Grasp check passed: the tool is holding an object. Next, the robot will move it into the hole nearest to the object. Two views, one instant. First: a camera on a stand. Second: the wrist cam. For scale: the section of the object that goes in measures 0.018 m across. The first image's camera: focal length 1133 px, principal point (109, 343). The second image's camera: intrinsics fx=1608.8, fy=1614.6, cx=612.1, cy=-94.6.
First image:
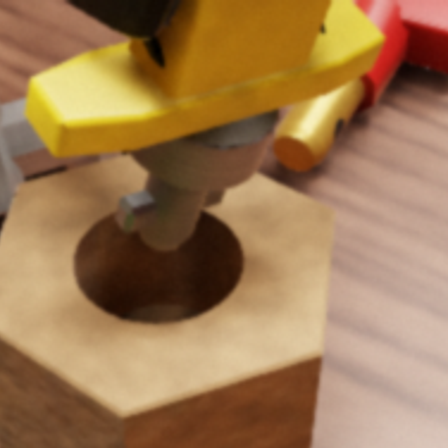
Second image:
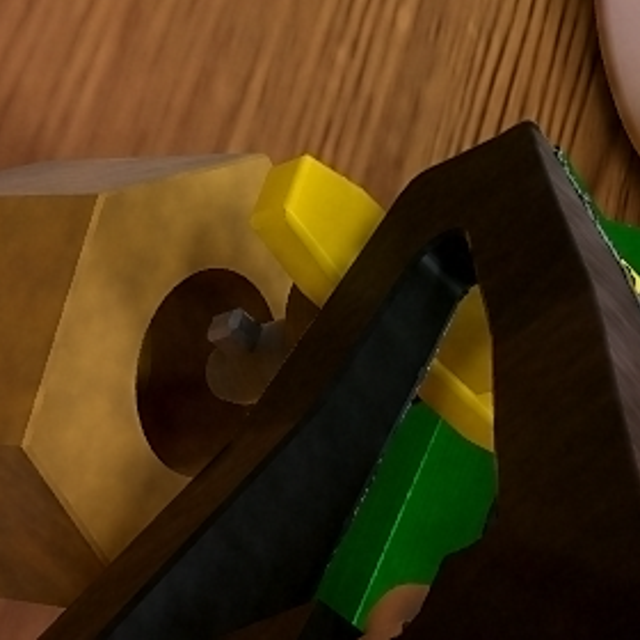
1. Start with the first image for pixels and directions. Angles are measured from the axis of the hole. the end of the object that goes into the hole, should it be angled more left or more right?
right
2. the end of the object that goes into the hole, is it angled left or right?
left
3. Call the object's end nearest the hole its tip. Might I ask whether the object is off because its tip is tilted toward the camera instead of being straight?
No
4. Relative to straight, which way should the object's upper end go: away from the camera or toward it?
Its upper end should go away from the camera.
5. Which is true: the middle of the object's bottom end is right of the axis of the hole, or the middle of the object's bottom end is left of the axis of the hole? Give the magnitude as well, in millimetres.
0.5 mm right
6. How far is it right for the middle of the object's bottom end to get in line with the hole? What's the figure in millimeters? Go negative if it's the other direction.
-0.5
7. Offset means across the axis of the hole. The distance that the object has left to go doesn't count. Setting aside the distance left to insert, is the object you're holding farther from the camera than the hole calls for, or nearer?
Farther
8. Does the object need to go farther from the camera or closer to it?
Closer to the camera, by 1.5 mm.
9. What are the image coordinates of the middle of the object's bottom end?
(160, 235)
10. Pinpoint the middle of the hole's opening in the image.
(158, 260)
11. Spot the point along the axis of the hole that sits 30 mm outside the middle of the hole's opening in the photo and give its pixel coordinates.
(150, 79)
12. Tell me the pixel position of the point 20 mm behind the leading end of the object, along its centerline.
(195, 127)
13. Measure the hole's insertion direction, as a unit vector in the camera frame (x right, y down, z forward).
[0.06, 0.65, 0.76]
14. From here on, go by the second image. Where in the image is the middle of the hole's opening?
(211, 371)
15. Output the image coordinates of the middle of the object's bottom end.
(222, 374)
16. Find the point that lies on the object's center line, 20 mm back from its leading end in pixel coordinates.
(353, 334)
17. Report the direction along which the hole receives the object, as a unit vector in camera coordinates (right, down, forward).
[-0.86, 0.10, 0.49]
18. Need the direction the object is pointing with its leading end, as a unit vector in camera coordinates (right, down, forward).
[-0.83, 0.35, 0.44]
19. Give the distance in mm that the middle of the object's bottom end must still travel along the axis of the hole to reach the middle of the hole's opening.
3.2 mm
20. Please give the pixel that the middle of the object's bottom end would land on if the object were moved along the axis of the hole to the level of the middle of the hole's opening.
(202, 373)
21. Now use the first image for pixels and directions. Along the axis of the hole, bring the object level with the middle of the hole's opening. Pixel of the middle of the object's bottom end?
(161, 252)
